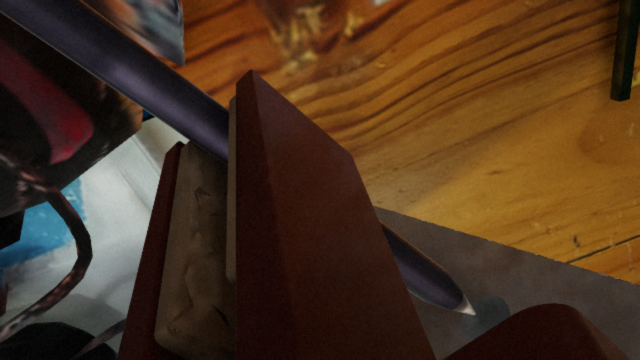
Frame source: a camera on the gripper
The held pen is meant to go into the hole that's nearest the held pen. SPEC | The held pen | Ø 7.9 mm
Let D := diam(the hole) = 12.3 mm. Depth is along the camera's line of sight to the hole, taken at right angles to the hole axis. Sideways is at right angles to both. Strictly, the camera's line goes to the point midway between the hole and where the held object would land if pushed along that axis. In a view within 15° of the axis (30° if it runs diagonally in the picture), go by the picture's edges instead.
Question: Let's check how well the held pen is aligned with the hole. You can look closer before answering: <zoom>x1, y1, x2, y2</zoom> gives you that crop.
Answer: <zoom>390, 220, 530, 360</zoom>
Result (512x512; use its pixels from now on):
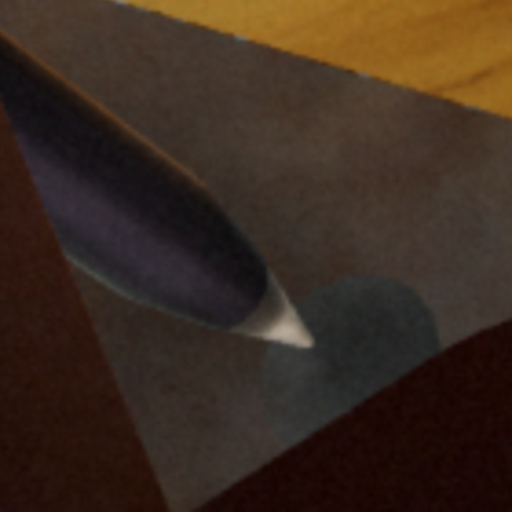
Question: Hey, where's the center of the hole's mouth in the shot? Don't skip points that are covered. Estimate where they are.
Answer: (347, 366)
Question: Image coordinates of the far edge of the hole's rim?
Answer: (285, 316)
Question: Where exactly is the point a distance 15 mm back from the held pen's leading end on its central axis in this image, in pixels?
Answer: (170, 244)
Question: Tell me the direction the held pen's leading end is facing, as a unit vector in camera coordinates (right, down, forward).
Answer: [0.68, 0.50, 0.54]
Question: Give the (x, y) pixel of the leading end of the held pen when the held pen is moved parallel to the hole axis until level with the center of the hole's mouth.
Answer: (325, 356)
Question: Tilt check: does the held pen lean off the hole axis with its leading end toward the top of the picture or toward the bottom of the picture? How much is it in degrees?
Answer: 2° up
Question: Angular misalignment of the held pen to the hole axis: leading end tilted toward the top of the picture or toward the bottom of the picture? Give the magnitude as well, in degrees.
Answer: 2° up
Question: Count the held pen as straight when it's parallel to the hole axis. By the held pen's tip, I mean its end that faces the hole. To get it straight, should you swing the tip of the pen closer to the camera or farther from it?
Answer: closer
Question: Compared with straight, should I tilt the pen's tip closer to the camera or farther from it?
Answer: Closer to the camera.
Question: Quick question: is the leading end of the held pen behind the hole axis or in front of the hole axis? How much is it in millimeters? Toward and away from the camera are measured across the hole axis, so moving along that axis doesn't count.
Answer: 1.8 mm behind
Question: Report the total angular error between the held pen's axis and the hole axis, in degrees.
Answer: 4
